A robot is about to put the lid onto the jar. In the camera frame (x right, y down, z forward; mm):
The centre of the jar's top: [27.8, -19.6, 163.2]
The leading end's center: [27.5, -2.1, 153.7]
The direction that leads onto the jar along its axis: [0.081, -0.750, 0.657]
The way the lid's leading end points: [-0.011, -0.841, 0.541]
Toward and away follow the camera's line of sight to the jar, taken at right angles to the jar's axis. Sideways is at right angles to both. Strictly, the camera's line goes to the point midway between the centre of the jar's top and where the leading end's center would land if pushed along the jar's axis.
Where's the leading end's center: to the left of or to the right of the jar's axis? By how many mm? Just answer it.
0.6 mm right

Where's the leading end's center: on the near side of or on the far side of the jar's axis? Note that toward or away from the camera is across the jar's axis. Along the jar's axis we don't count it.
Far side

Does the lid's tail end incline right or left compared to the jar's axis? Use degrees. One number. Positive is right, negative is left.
4

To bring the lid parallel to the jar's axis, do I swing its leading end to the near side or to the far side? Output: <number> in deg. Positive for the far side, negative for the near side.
9
